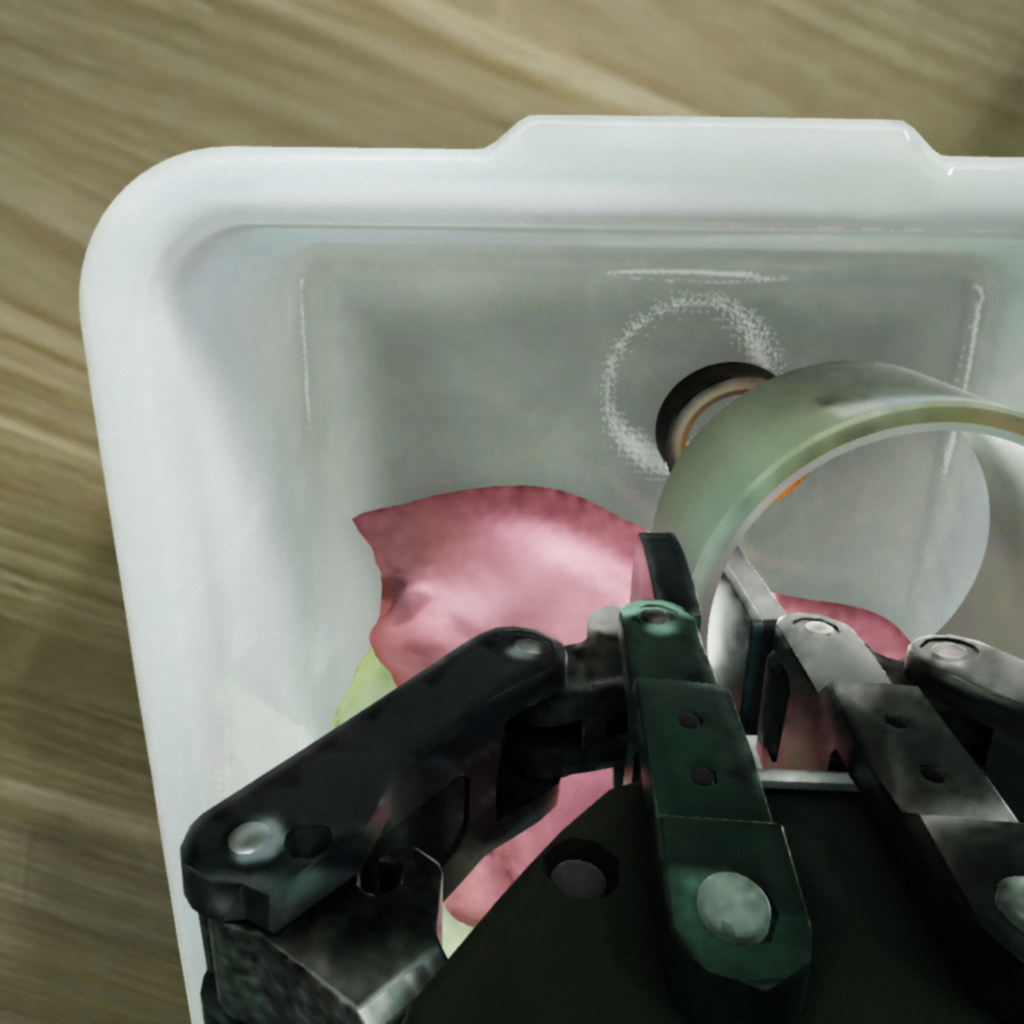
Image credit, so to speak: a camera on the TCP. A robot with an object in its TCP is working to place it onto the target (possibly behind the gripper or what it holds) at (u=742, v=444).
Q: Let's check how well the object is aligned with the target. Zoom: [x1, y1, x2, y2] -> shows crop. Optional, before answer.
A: [544, 180, 1024, 660]
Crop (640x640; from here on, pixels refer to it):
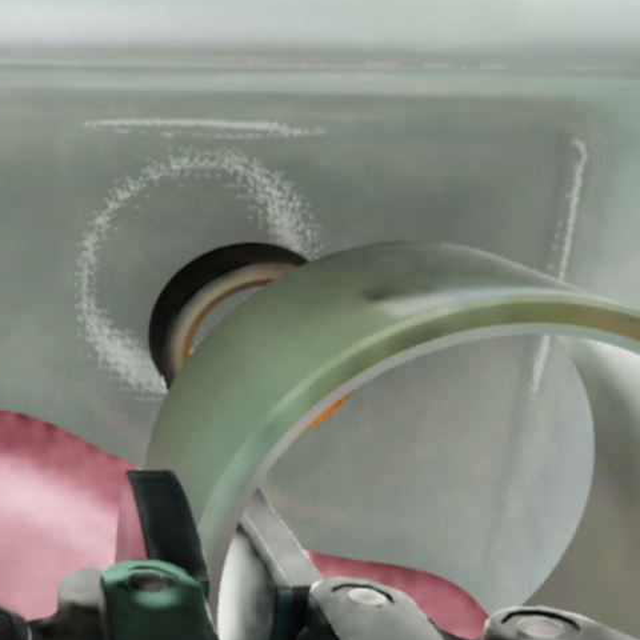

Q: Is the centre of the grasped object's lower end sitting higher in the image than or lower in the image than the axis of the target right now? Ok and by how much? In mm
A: 6.4 mm lower

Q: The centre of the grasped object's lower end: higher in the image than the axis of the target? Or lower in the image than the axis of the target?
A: Lower
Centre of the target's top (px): x=264, y=352
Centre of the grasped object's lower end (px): x=378, y=483
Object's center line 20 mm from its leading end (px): x=419, y=528
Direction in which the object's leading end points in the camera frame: [0.03, -0.33, 0.94]
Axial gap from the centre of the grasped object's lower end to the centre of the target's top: 65.5 mm
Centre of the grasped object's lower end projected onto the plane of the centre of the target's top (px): x=285, y=379
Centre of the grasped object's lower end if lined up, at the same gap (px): x=352, y=449
